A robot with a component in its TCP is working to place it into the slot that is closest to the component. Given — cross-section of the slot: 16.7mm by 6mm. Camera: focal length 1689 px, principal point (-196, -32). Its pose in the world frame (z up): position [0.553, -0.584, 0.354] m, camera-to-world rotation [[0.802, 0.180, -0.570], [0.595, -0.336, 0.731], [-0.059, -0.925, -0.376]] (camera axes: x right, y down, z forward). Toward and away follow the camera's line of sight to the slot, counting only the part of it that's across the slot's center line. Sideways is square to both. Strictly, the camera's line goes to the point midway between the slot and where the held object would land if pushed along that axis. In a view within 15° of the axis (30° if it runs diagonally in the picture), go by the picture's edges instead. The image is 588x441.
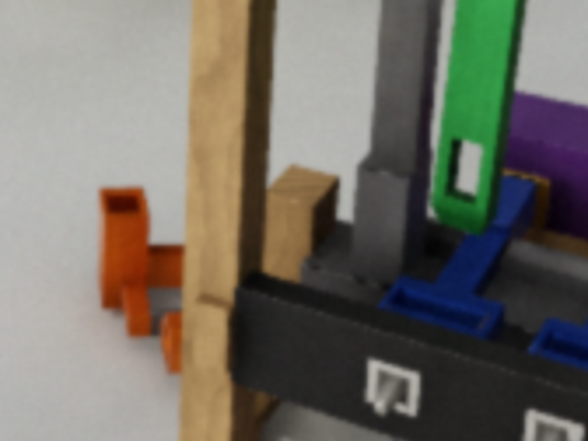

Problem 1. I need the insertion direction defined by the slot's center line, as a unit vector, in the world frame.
[0.00, 0.00, -1.00]
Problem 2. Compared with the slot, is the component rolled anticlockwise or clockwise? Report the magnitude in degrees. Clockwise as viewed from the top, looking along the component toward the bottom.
Clockwise, 10 degrees
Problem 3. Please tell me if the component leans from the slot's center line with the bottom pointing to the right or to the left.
Left
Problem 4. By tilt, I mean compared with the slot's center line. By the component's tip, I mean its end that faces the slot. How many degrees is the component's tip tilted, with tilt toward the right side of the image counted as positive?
-2°
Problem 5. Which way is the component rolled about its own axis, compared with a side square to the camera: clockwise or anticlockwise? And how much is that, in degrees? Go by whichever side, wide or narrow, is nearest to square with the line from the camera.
Clockwise, 23 degrees
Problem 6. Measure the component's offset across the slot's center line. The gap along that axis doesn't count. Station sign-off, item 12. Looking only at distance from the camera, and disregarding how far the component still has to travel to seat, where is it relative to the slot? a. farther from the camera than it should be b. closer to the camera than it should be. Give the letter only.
a
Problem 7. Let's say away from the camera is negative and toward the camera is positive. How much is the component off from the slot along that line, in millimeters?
-2.2 mm
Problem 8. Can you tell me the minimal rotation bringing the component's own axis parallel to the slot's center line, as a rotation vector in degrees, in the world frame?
[6, 0, 0]
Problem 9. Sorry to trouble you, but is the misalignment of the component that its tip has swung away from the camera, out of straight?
No
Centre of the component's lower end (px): (461, 228)
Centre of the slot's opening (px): (440, 307)
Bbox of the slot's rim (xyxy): [392, 287, 489, 328]
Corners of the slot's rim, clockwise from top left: (403, 287), (489, 311), (479, 328), (392, 302)
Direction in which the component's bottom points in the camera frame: [-0.01, 0.95, 0.30]
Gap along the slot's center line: 18.2 mm
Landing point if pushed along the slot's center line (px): (453, 303)
